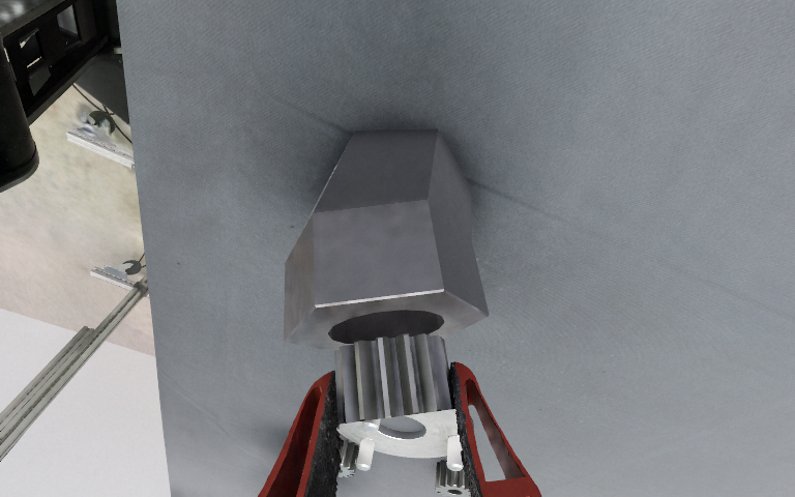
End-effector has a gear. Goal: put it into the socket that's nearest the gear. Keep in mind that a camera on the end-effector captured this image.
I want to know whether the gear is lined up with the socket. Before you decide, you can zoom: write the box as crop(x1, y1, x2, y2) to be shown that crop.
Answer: crop(270, 250, 490, 470)
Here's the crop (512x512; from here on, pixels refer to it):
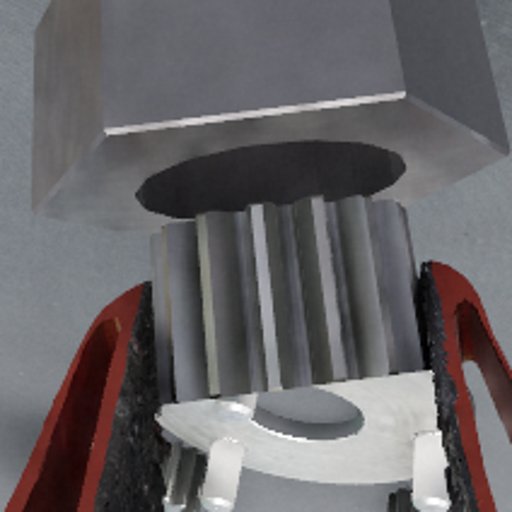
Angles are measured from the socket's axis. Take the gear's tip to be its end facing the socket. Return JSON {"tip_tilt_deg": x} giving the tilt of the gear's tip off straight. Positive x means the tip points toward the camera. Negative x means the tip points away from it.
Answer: {"tip_tilt_deg": 4}
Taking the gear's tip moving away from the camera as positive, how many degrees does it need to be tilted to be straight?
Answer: 4°
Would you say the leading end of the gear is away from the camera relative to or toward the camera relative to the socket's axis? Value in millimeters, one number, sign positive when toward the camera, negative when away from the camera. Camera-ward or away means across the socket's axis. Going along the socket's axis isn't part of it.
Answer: -6.8
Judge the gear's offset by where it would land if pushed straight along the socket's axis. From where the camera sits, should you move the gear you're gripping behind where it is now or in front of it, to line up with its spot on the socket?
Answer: In front
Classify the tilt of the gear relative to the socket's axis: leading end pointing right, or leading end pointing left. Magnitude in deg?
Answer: 0 deg
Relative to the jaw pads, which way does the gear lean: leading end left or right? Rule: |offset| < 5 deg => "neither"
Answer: neither
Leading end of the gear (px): [278, 223]
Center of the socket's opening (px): [272, 185]
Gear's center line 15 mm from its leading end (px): [289, 317]
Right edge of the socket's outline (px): [406, 170]
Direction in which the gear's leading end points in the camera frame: [-0.12, -0.91, 0.39]
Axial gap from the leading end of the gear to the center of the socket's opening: 4.5 mm
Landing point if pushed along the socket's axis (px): [275, 196]
